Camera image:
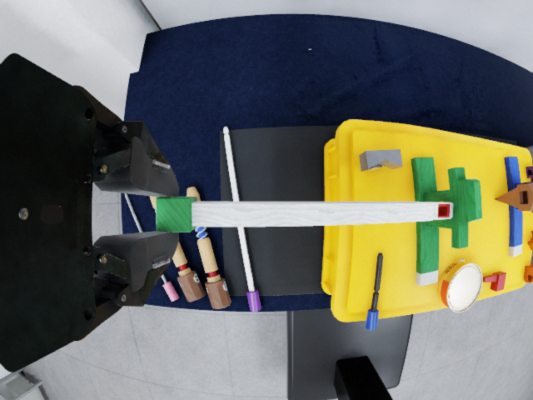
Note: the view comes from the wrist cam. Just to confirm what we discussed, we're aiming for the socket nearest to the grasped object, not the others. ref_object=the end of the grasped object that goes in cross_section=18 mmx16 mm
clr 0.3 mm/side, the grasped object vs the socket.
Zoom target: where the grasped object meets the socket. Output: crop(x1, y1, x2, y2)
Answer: crop(323, 120, 533, 330)
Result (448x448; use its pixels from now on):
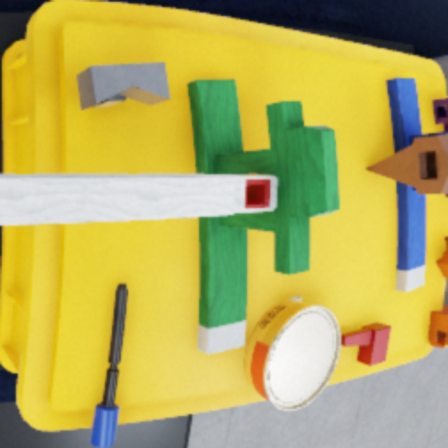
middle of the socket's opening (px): (427, 165)
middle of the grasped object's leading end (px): (268, 192)
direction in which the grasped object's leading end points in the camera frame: [0.99, 0.00, 0.12]
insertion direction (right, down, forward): [1.00, -0.09, -0.05]
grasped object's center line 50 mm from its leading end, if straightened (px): (193, 202)
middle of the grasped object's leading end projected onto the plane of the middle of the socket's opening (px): (430, 165)
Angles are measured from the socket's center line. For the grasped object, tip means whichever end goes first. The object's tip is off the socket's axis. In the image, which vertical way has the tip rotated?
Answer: Down
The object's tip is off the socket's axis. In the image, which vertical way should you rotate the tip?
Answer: Up
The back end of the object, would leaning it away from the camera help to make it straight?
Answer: Yes
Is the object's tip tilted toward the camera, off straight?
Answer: No.
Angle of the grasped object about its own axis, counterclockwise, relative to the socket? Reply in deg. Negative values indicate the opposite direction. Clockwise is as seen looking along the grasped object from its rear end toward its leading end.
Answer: -4.4
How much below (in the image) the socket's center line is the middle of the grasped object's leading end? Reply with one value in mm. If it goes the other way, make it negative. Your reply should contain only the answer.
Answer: 0
